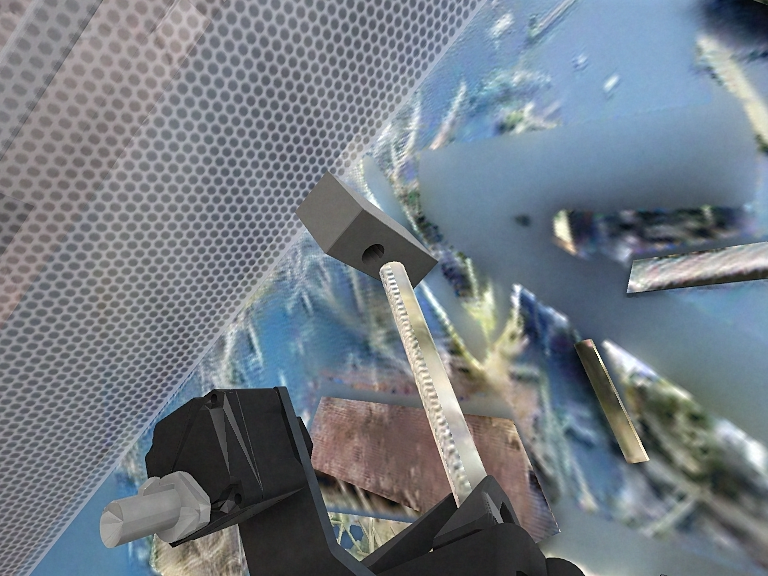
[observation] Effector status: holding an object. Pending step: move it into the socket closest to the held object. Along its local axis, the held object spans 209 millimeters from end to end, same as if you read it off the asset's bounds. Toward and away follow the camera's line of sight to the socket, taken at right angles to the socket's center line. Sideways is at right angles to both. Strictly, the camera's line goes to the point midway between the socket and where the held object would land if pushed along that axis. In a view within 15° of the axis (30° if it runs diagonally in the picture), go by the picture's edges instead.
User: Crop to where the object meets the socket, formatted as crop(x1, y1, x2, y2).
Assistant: crop(310, 210, 480, 380)
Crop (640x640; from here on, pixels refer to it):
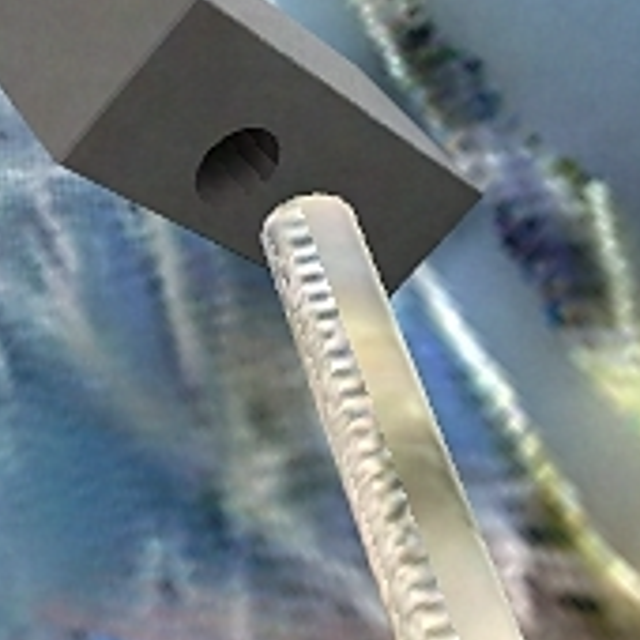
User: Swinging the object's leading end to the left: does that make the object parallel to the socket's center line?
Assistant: Yes
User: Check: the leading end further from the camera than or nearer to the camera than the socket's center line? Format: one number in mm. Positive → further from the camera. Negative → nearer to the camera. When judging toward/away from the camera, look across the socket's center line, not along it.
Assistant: -1.2
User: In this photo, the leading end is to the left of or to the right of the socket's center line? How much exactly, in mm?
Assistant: 2.7 mm right
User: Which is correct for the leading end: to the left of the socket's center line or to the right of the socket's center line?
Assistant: Right
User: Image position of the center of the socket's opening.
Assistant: [237, 167]
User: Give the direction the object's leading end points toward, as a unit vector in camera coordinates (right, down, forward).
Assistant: [-0.24, -0.72, 0.65]
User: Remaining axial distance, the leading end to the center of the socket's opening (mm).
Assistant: 23.5 mm
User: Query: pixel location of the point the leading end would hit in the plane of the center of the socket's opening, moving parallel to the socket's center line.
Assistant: [245, 155]
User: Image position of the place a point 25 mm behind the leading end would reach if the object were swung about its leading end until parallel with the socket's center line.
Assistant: [381, 313]
